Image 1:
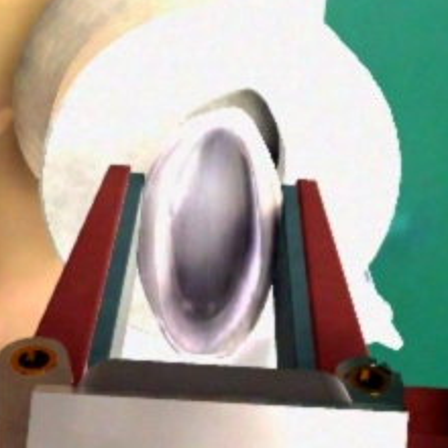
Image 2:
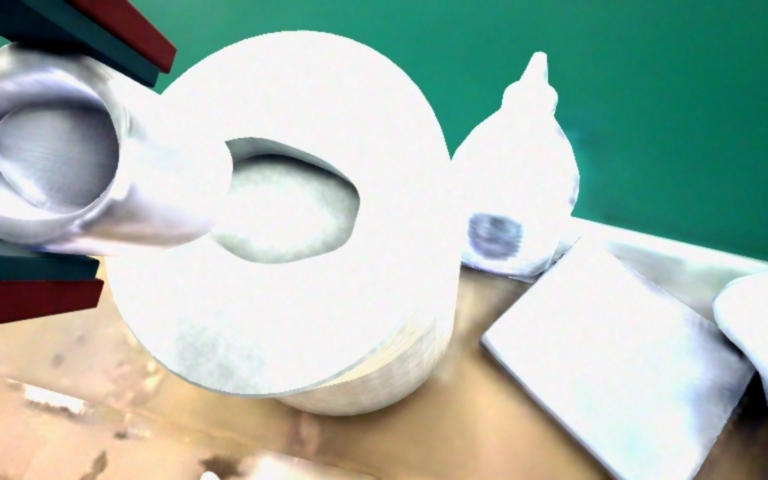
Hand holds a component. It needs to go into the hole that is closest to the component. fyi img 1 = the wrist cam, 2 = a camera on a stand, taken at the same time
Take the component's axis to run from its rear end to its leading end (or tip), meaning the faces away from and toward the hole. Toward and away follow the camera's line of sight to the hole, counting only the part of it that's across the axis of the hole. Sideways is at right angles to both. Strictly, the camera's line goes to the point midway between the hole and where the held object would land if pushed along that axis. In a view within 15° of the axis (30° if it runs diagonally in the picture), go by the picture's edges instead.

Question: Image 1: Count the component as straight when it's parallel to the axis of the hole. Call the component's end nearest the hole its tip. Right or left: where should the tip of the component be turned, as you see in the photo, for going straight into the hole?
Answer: left
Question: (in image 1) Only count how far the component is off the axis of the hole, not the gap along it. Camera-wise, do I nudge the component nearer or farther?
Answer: farther
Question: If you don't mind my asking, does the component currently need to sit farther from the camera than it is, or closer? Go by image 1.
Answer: farther
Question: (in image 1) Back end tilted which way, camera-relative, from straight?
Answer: Toward the camera.
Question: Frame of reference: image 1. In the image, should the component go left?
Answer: No
